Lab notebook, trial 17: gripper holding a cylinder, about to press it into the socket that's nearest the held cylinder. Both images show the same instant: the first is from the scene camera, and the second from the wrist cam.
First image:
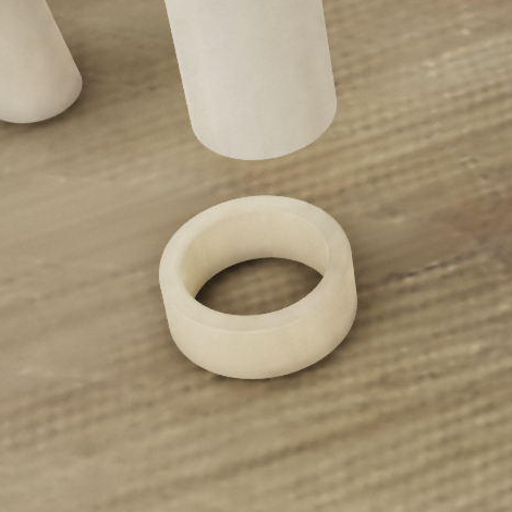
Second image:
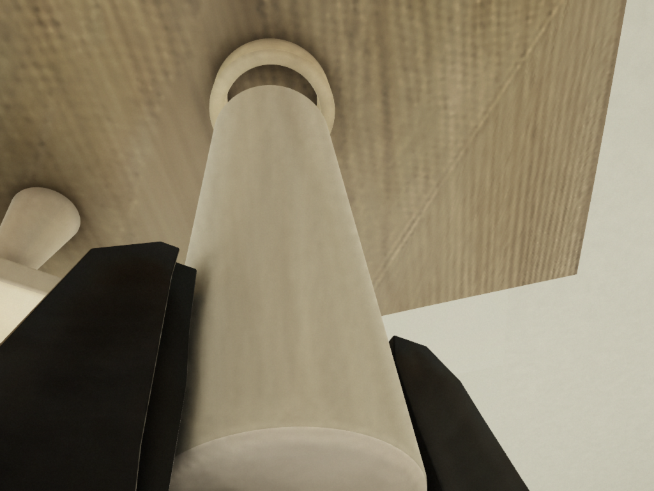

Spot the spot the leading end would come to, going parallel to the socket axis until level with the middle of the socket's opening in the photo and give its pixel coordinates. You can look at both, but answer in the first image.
(285, 252)
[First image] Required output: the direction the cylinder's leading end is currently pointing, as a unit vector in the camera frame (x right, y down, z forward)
[0.15, 0.70, 0.69]
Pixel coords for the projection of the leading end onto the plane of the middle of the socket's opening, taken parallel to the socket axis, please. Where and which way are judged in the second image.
(271, 94)
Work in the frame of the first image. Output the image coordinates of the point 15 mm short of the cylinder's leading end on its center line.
(253, 53)
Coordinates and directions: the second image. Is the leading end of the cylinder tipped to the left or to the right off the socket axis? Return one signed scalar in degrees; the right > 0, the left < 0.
1
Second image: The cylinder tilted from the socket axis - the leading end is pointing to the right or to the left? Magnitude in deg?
1 deg right
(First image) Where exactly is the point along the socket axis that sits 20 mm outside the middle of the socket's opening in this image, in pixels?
(242, 190)
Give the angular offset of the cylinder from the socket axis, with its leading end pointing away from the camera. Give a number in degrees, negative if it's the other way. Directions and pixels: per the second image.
-1
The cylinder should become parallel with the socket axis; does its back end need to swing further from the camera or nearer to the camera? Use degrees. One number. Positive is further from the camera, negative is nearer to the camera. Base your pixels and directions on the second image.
-1
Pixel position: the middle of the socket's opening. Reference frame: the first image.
(253, 258)
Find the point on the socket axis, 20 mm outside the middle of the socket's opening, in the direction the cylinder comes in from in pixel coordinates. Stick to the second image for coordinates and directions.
(273, 139)
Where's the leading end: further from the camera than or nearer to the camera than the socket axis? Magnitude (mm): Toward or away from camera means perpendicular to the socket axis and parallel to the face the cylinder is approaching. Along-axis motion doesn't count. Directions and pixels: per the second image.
7.0 mm nearer
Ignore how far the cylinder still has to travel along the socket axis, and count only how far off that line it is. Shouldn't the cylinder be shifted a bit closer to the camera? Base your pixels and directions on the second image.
No
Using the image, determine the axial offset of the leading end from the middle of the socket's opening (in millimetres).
39.5
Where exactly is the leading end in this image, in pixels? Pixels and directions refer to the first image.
(263, 111)
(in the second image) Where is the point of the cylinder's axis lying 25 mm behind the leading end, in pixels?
(271, 191)
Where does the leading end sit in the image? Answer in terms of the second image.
(272, 143)
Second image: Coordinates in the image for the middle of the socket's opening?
(273, 115)
